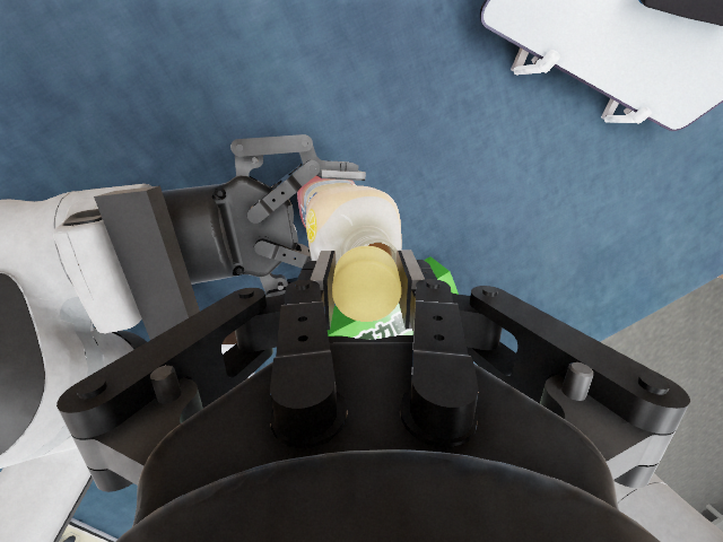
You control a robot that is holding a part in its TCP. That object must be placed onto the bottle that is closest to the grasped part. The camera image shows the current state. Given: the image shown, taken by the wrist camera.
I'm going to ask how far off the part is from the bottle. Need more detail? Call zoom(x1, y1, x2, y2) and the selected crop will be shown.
zoom(290, 190, 420, 320)
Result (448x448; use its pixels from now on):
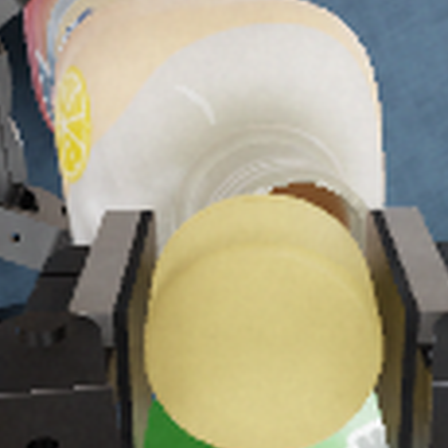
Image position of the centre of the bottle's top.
(296,257)
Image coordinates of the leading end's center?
(261,296)
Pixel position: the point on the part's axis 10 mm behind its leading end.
(262,327)
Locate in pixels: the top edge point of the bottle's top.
(298,173)
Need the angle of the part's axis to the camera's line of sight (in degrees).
24.3
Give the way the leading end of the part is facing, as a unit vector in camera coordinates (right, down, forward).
[0.00, -0.40, 0.92]
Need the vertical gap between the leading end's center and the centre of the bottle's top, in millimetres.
8
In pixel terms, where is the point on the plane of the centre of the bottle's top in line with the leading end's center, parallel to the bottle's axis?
(247,274)
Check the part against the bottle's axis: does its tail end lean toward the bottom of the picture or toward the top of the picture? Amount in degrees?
2.0 deg down
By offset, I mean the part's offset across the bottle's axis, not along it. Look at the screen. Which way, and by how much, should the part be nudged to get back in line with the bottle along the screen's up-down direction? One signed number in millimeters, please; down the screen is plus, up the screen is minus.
-2 mm
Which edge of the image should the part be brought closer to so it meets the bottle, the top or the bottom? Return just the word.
top
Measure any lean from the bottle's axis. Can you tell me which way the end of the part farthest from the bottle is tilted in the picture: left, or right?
Left
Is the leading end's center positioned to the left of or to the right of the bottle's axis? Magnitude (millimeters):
7 mm left
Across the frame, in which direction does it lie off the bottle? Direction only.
left
